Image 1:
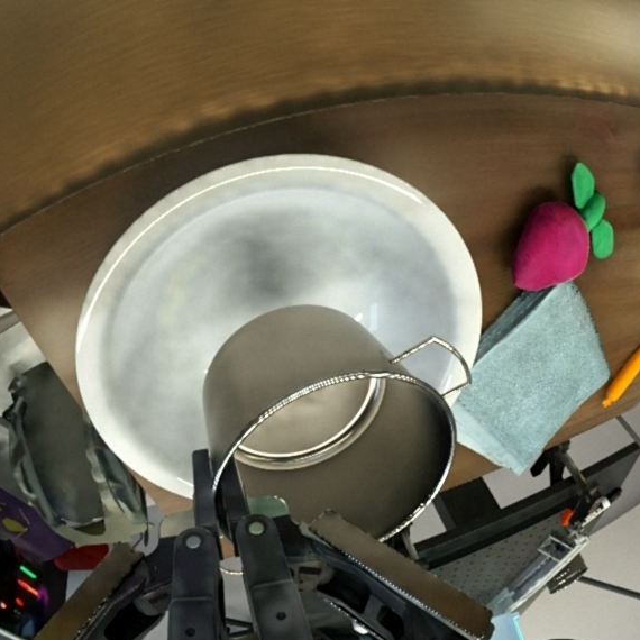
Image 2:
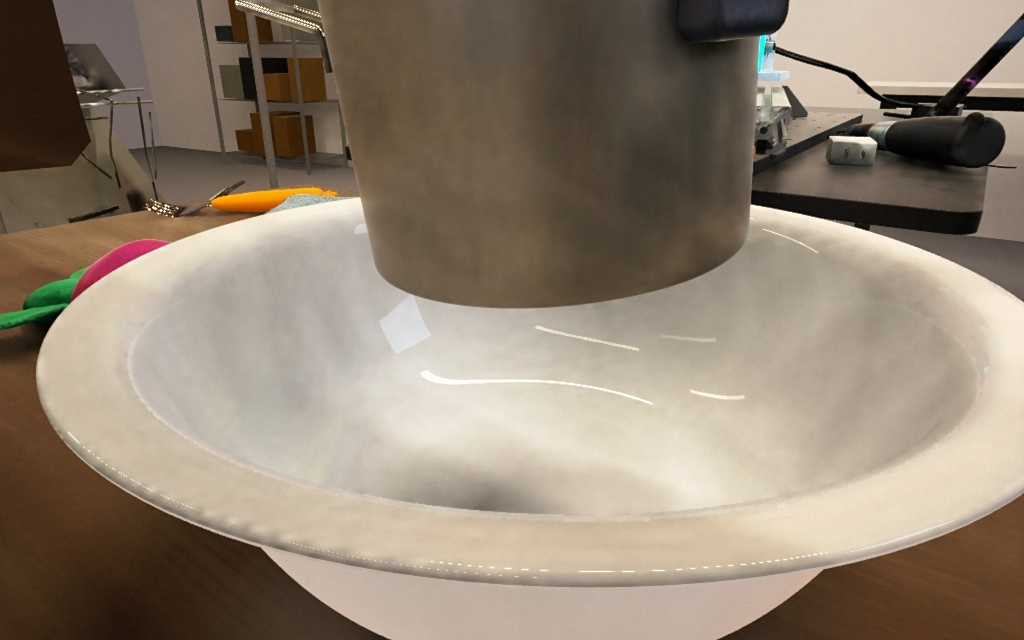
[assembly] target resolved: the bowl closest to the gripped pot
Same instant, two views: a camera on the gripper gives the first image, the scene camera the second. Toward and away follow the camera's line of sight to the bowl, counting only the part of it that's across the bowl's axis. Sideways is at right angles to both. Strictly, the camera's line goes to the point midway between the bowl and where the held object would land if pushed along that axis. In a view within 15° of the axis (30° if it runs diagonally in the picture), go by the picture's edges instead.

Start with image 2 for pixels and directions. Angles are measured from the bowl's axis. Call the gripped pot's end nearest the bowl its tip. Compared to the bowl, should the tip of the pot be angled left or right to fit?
Left.

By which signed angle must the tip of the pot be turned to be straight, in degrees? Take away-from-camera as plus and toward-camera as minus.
-3°

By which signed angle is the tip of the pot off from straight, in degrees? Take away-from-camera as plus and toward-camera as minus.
+3°

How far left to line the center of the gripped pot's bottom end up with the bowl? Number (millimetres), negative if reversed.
4

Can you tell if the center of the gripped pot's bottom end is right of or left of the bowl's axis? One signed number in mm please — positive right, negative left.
4

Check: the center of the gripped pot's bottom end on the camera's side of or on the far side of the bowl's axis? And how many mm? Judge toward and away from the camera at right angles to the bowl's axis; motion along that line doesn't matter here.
far side, 1 mm
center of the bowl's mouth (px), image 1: (297, 377)
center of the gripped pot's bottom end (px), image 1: (295, 391)
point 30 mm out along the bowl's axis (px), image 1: (312, 418)
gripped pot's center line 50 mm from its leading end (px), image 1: (329, 459)
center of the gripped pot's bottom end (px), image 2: (556, 237)
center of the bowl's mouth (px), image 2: (540, 262)
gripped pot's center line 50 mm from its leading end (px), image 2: (538, 16)
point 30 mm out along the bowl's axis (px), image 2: (543, 140)
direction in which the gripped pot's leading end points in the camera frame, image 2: [0.11, 0.90, 0.41]
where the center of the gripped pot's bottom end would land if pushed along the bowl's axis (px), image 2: (555, 262)
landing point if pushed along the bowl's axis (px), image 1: (292, 383)

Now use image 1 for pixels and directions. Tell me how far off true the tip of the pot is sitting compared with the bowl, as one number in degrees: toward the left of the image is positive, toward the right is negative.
4°

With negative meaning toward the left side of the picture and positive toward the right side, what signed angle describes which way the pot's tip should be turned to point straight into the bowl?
+4°
